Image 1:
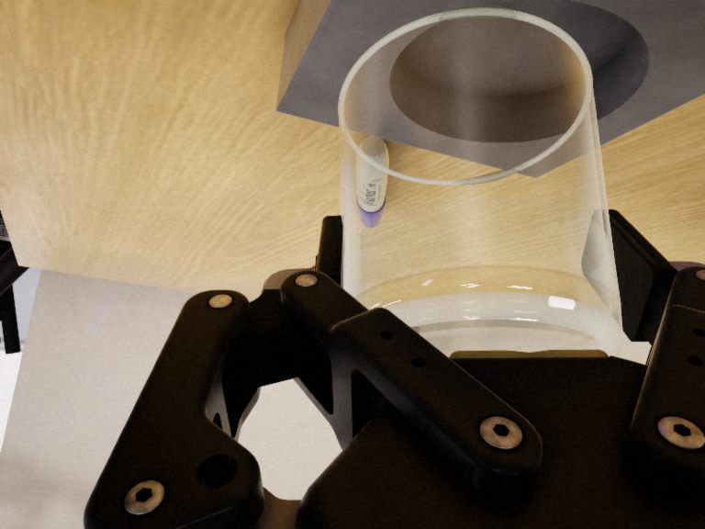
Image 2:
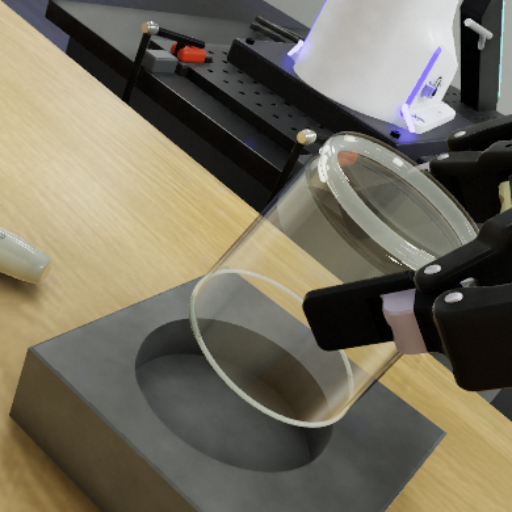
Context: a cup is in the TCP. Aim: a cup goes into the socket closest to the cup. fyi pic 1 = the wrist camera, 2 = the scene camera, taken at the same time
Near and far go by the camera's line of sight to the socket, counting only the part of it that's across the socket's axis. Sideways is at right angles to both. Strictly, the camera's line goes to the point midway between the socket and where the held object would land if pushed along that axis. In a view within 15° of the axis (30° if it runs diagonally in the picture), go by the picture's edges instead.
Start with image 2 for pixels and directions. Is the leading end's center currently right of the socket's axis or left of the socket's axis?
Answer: Right
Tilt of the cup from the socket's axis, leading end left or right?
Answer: Left
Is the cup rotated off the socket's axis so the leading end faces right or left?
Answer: Left
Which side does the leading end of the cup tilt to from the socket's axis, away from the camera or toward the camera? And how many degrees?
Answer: 2° away
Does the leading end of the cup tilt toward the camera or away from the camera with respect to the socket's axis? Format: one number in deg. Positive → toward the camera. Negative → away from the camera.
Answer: -2
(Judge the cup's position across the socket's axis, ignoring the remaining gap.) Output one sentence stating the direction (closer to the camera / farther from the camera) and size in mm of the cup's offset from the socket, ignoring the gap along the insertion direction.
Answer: The cup is 19.0 mm farther from the camera.
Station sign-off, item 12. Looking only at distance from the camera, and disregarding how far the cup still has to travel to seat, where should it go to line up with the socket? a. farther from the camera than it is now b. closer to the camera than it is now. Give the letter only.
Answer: b
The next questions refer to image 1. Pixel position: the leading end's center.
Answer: (461, 110)
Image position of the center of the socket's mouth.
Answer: (512, 86)
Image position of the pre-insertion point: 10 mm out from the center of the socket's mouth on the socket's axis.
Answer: (511, 112)
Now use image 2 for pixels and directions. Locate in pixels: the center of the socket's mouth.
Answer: (236, 387)
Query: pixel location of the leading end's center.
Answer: (272, 345)
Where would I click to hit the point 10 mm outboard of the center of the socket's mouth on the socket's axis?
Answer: (245, 370)
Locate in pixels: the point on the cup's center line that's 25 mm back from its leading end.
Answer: (307, 308)
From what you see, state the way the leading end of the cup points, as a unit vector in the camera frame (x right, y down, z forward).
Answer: [-0.50, 0.65, 0.57]
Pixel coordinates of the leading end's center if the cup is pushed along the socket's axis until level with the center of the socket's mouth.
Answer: (259, 369)
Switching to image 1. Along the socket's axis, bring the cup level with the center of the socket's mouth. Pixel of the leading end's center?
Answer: (462, 73)
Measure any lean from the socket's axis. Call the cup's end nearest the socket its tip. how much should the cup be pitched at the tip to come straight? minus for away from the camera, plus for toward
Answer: +11°
